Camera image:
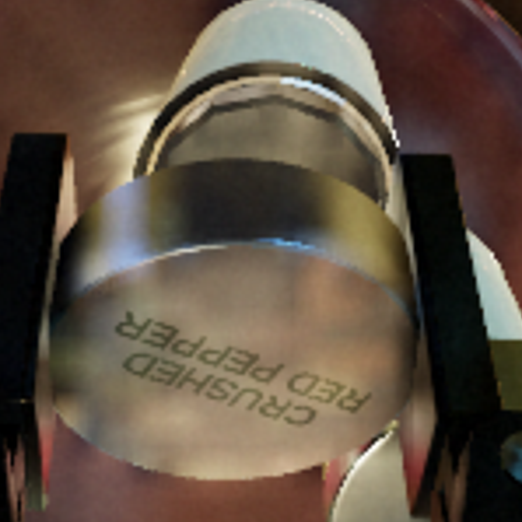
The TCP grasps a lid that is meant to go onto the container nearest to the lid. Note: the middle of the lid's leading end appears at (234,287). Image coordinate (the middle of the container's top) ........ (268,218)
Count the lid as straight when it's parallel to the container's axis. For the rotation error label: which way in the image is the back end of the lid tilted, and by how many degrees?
Right, 6°
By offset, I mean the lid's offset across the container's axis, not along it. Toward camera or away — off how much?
1.4 mm toward the camera.
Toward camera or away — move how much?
1.4 mm away from the camera.
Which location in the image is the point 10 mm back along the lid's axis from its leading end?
(234,356)
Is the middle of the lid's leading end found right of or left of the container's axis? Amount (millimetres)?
3.2 mm left
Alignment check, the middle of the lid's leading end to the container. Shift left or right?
Right
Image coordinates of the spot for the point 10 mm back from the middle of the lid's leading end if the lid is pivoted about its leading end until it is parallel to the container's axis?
(229,321)
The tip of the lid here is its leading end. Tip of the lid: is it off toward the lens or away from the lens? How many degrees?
Toward the lens, 27°
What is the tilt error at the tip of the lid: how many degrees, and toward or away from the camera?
27° toward the camera
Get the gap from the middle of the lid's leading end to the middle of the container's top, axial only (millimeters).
31.4
